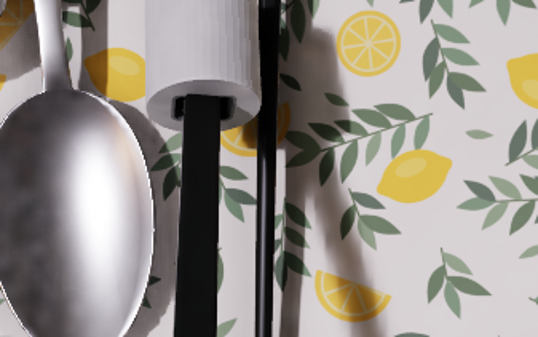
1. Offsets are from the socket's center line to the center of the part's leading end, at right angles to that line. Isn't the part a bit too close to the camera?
Yes

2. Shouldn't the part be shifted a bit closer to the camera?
No

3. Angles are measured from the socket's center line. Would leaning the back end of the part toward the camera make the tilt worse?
Yes

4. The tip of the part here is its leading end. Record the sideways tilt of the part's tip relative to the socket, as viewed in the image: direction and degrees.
Right, 3°

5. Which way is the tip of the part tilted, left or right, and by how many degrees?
Right, 3 degrees
